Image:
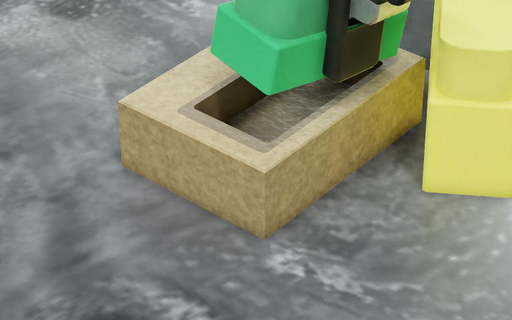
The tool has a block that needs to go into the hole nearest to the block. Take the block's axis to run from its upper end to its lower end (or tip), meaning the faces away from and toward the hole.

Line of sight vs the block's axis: 61°

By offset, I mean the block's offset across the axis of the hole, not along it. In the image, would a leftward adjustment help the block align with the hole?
Yes

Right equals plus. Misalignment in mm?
5.0 mm
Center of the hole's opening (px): (290, 84)
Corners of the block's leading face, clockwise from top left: (207, 50), (339, 14), (398, 54), (267, 96)

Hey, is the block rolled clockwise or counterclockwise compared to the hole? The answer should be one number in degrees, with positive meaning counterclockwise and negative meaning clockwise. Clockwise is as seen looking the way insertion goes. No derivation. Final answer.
-9

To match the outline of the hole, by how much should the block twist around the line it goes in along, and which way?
Anticlockwise, 9°.
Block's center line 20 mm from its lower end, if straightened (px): (306, 2)

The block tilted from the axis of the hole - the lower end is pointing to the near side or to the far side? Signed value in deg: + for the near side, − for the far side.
+1
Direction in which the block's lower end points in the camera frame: [-0.17, 0.81, 0.56]

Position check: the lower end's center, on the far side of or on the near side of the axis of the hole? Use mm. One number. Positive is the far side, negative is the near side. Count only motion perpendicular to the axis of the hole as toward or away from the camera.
+4.2

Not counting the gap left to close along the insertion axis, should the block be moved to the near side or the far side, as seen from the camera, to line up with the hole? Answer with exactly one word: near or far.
near
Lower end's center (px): (305, 52)
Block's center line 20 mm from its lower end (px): (316, 3)
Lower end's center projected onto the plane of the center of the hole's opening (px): (304, 78)

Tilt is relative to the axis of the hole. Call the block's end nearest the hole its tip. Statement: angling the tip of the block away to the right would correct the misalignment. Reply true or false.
true

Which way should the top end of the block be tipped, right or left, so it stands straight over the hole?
It should be tipped left.
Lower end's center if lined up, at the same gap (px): (290, 59)
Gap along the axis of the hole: 10.6 mm
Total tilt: 10°
